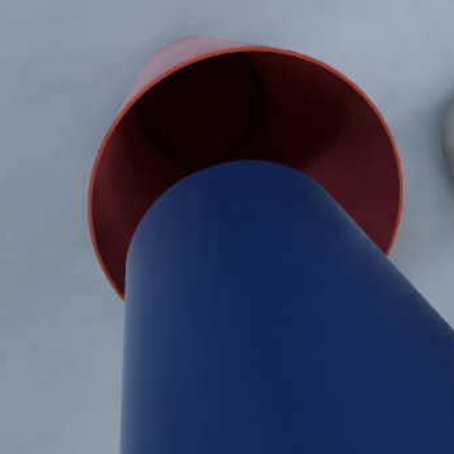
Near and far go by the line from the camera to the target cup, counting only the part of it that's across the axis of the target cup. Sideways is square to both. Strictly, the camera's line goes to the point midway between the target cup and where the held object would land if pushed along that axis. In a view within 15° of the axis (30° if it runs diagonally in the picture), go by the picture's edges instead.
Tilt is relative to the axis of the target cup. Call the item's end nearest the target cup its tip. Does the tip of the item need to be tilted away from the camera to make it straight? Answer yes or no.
yes
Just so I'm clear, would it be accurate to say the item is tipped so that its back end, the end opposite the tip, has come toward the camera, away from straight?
No
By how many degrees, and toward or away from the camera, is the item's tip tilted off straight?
11 degrees, toward the camera.
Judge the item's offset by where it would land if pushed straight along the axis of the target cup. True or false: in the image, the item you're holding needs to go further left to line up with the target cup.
False
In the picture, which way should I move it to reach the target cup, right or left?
right
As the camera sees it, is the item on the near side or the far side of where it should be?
the far side
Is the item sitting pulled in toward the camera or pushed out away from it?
Pushed out away from the camera, 6.9 mm.
